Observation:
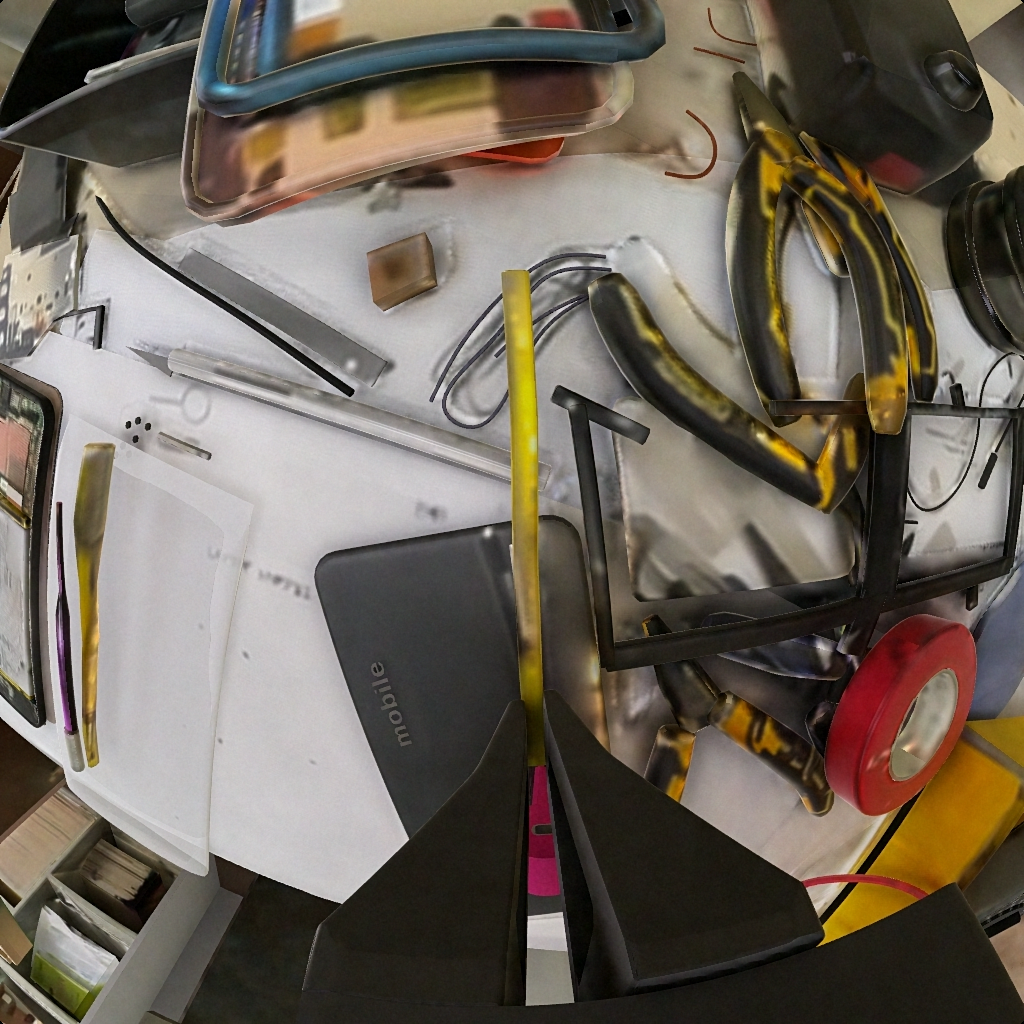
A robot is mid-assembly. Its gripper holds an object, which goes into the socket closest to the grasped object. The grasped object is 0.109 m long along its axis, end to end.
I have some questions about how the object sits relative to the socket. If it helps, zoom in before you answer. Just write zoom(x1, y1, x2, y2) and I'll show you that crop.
zoom(450, 660, 660, 870)
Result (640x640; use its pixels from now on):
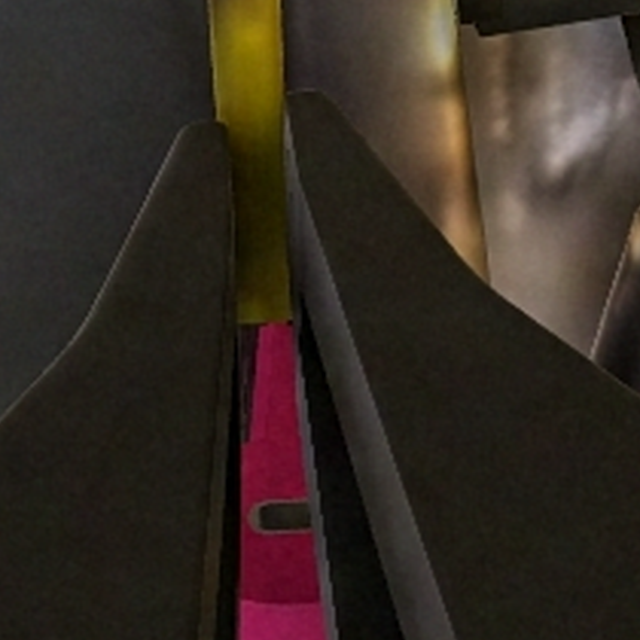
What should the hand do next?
Tilt the object's rear end 6° further from the camera, pivoting on its leading end. Move the object 1.6 mm to the right and 0.5 mm nearer to the camera. Then push it straight in.
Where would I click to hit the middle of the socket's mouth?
[292, 515]
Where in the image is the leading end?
[263, 316]
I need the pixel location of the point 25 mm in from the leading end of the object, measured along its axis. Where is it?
[254, 71]
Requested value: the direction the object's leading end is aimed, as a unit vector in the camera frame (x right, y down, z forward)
[0.05, 0.96, 0.27]
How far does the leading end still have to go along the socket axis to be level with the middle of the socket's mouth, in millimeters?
23.8 mm
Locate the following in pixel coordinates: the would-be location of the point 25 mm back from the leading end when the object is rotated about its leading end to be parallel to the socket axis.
[247, 53]
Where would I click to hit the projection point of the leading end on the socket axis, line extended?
[282, 318]
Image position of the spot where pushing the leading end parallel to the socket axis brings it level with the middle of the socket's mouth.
[274, 512]
